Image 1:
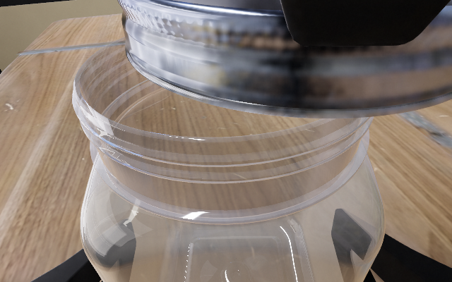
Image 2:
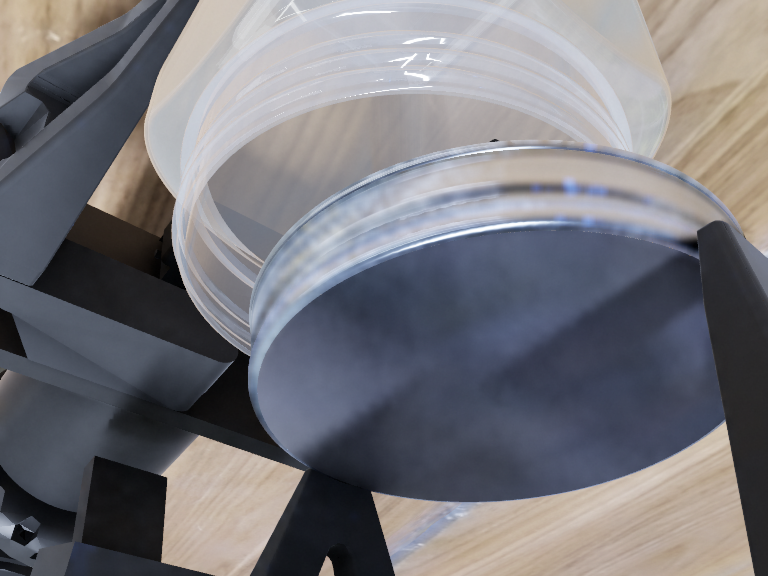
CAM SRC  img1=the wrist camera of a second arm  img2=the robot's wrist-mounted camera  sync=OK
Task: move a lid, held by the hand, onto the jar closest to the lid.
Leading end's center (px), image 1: x=288, y=34
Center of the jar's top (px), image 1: x=224, y=53
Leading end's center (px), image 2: x=495, y=323
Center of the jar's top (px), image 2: x=408, y=275
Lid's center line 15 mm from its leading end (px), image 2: x=505, y=396
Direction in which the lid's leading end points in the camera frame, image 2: [-0.03, -0.78, 0.63]
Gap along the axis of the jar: 0.0036 m
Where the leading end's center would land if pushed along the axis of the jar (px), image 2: x=493, y=307
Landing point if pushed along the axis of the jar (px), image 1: x=287, y=47
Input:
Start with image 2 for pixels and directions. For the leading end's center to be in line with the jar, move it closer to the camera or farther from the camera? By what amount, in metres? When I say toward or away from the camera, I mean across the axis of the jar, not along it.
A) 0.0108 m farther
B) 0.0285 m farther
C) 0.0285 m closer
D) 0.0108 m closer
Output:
D
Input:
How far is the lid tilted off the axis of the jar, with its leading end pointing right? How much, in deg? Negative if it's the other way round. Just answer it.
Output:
-1
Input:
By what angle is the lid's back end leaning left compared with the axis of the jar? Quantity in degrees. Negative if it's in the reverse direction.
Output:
-1
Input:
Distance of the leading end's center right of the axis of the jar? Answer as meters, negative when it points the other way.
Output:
0.0144
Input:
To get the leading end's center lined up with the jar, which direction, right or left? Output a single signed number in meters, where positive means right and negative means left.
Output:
-0.0144
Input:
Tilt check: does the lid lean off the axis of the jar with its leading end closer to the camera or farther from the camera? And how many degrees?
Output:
Closer, 1°
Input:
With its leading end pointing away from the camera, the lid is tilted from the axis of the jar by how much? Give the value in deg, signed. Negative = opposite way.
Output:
-1
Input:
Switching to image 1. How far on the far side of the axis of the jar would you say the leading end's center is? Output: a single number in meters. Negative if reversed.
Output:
0.0045
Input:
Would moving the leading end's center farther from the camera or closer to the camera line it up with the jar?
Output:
Closer
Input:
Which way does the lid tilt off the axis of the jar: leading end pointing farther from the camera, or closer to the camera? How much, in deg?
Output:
0°
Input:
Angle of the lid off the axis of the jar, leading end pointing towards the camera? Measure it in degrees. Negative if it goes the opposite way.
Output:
0
